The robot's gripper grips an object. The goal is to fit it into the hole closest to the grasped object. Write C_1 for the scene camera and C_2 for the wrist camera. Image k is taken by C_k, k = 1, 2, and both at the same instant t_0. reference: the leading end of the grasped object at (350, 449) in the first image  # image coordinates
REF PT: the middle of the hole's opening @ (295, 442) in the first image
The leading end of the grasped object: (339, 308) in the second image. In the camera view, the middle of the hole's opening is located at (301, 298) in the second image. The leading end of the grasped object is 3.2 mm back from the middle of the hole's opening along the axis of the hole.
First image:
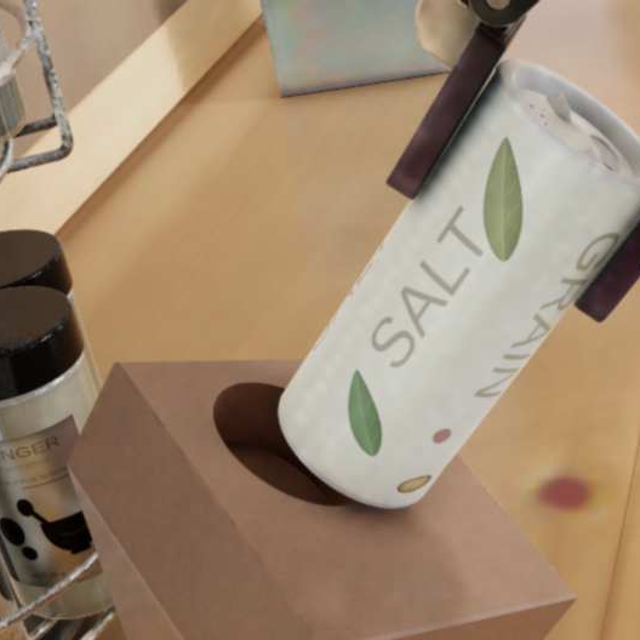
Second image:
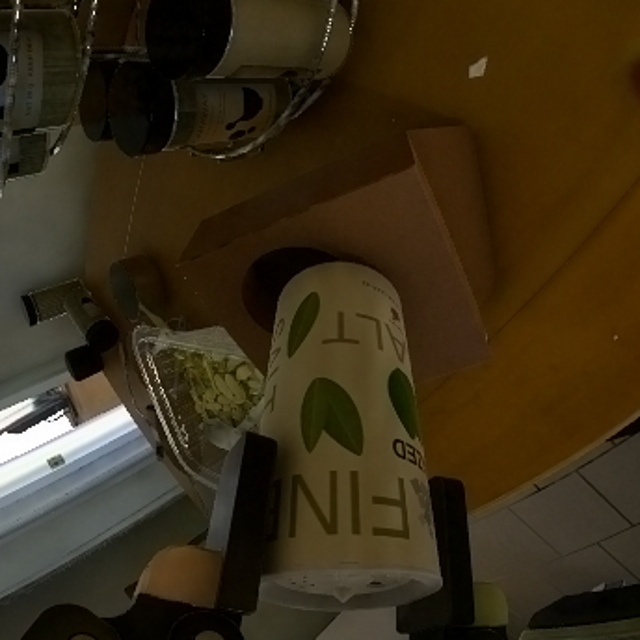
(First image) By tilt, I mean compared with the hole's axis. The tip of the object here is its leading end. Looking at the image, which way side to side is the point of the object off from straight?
Left
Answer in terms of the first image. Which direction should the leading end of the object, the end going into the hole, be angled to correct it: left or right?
right
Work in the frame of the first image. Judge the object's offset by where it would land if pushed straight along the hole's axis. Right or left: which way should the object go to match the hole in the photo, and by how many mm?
Left, 11.7 mm
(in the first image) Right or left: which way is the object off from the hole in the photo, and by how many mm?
Right, 11.7 mm
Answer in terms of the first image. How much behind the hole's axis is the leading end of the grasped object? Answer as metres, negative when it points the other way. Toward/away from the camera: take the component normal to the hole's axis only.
0.0053
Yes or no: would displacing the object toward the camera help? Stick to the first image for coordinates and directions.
Yes
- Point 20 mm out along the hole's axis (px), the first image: (334, 377)
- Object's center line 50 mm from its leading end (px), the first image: (468, 284)
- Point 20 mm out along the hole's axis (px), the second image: (294, 339)
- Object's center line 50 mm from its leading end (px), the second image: (340, 436)
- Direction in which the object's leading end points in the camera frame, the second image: [-0.03, -0.52, 0.85]
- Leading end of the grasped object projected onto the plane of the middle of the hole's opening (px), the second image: (339, 302)
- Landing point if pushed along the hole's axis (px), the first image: (344, 459)
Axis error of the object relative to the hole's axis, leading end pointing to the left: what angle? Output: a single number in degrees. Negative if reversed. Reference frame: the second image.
2.8
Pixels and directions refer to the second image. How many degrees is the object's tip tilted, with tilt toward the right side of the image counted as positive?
-2.8°
